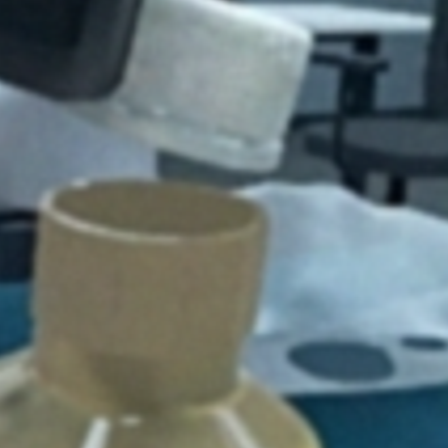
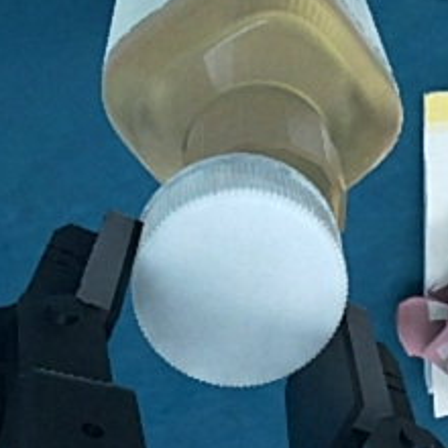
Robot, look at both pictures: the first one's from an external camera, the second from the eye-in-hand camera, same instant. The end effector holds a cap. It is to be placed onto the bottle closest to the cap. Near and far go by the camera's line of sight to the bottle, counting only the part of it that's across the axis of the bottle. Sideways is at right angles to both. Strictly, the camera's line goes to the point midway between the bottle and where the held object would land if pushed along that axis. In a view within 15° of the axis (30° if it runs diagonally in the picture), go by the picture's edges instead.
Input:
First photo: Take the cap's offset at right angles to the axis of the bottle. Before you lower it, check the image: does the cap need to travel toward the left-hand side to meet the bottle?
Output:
No

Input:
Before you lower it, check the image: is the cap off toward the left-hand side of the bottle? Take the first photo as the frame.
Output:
Yes

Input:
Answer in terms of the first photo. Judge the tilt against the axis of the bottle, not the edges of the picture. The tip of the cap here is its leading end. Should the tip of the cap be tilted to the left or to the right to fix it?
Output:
The tip should be tilted to the right.

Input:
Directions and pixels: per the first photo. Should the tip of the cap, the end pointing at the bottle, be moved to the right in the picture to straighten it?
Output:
Yes

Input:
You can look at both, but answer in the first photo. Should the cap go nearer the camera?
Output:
Yes

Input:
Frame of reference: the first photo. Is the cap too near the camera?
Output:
No

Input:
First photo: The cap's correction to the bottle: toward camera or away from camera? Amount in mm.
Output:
Toward camera, 5.3 mm.
